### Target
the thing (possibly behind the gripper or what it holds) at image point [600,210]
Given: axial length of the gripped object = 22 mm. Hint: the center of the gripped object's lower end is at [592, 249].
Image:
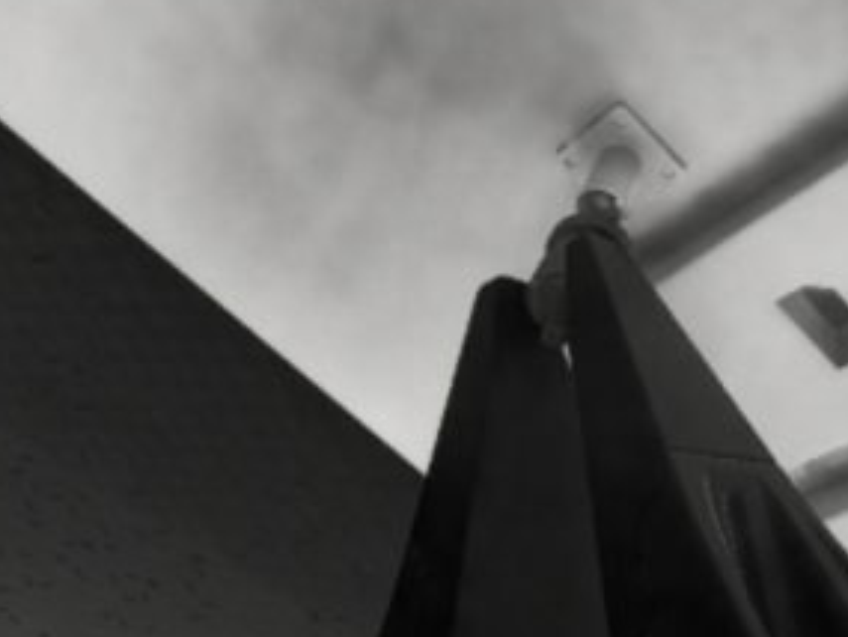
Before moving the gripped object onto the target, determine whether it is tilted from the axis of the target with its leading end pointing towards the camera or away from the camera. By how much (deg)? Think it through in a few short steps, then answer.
If it were straight, the gripped object would be seen about 37° from end-on
It's seen about 37° from end-on
Its back end leans 37 - 37 = 0°
So: 0°
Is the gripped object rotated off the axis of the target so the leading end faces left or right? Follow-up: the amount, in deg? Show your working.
Leading end at [592, 249]
20 mm back along its center line: [558, 328]
If it were straight, that would be at [560, 330]
The difference has a component of 2.0 px left
At about 7.11 px/mm, that's 2.0 / 7.11 = 0.3 mm
Its back end leans asin(0.3 / 20) = 1° that way, so its leading end points right
So: right, 1°
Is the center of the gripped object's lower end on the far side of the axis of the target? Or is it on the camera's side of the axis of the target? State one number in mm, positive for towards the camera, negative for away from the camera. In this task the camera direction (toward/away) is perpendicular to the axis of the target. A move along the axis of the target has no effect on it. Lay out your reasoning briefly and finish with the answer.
Leading end at [592, 249], target at [600, 210]
Gap along the axis ≈ 0.9 mm
Pushed straight on, it lands at [594, 246]
Its miss has a component of 35.7 px away from the camera
Scale that way ≈ 5.02 px/mm
Offset = 35.7 / 5.02 = 7.1 mm
So: -7.1
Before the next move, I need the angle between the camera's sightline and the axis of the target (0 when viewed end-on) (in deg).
34°
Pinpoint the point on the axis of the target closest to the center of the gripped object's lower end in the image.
[598, 213]
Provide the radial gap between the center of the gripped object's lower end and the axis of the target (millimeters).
7.2 mm
